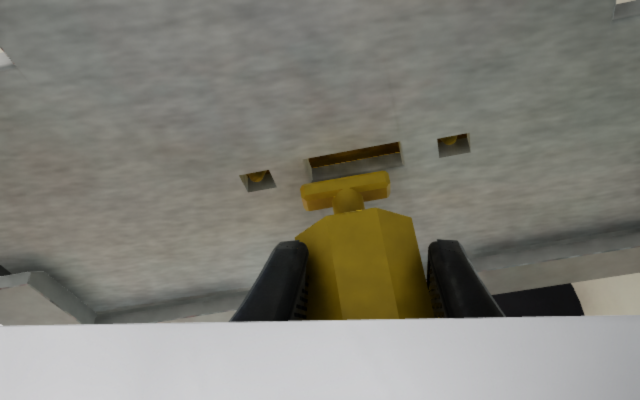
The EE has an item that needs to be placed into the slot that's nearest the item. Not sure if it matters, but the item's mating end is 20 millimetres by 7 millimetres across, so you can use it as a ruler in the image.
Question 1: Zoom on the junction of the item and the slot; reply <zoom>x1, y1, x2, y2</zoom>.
<zoom>210, 120, 450, 360</zoom>
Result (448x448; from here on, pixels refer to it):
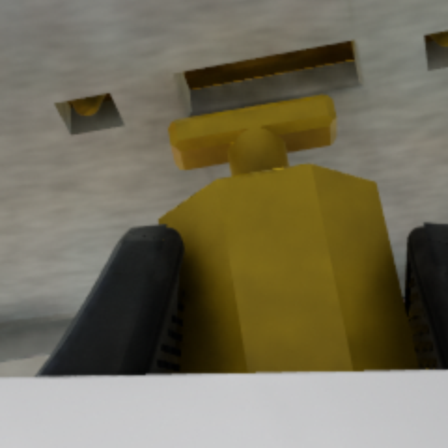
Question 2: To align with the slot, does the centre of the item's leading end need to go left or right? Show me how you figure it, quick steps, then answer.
Leading end at (250, 117), slot at (269, 81)
Gap along the axis ≈ 4.9 mm
Pushed straight in, it lands at (247, 85)
Its miss has a component of 22.3 px left
Scale that way ≈ 8.09 px/mm
Offset = 22.3 / 8.09 = 2.8 mm
Answer: Right
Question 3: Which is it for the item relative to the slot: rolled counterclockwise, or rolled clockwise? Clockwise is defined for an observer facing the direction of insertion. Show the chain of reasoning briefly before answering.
Across its leading end, its midline runs from (169, 130) to (331, 103)
Matched to the slot, that would run from (170, 134) to (331, 98)
So it's rolled about 6° clockwise
Answer: Clockwise
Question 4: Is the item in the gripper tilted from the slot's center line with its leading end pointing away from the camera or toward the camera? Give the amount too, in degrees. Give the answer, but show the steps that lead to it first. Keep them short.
If it were straight, the item would be seen about 54° from end-on
It's seen about 61° from end-on
Its back end leans 61 - 54 = 7° away from the camera, so its leading end points toward the camera
Answer: 7° toward
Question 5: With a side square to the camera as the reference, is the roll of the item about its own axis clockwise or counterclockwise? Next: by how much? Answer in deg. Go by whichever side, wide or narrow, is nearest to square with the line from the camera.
1° clockwise
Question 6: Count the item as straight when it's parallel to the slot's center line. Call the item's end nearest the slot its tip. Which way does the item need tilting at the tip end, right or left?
Right
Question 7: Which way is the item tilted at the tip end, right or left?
Left
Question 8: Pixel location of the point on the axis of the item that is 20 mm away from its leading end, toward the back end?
(278, 267)
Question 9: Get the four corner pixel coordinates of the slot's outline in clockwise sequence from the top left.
(176, 76), (351, 44), (359, 87), (191, 117)
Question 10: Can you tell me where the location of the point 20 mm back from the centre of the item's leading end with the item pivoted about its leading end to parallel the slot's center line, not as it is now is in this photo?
(265, 260)
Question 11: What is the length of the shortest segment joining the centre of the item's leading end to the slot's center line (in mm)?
2.8
